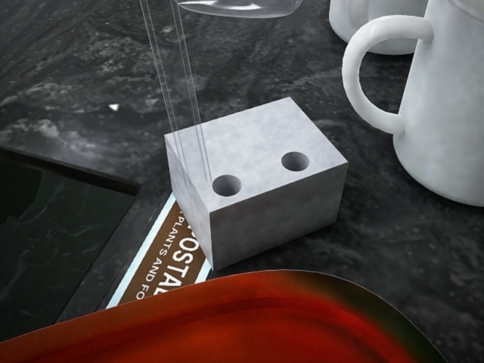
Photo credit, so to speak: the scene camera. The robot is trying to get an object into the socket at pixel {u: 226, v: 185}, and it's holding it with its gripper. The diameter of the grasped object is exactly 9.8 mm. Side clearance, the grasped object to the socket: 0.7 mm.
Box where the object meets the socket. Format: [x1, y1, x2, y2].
[150, 100, 280, 230]
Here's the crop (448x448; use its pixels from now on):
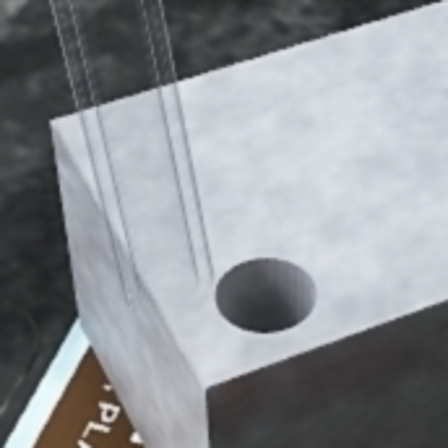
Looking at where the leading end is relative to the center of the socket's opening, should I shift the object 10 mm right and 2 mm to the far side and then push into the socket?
Not yet. Tilt the object's upper end 5° right, pivoting on its leading end. Then make that move, and guide it straight in.
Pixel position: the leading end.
x=168, y=285
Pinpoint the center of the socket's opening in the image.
x=265, y=294
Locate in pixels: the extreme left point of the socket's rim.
x=214, y=297
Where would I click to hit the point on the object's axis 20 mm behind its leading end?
x=137, y=144
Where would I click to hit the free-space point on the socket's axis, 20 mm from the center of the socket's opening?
x=262, y=161
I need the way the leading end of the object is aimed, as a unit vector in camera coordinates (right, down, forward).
[0.09, 0.70, 0.71]
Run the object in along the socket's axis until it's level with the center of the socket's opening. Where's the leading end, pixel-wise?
x=171, y=312
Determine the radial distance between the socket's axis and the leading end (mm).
11
